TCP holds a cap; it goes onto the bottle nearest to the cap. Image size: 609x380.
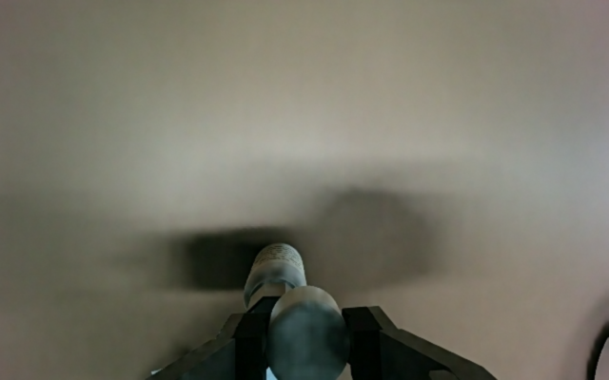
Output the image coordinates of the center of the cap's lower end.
(305, 322)

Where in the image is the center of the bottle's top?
(273, 321)

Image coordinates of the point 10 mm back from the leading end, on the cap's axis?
(307, 338)

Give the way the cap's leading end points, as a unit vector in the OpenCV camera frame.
[-0.06, 0.09, 0.99]

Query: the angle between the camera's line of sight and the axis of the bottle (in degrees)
38 deg

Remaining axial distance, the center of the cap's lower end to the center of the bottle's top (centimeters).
0.29 cm

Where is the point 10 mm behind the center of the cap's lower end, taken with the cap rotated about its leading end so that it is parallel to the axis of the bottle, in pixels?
(308, 343)

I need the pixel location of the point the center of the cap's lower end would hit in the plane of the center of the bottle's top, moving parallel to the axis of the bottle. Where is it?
(305, 317)

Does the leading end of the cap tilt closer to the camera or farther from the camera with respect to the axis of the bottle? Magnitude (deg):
Farther, 9 deg

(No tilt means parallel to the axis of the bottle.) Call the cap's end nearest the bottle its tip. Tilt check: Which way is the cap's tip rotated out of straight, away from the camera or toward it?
The tip is rotated 9° away from the camera.

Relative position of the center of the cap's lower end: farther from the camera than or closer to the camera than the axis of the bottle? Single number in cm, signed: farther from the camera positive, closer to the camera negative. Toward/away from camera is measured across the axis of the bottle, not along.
-0.08
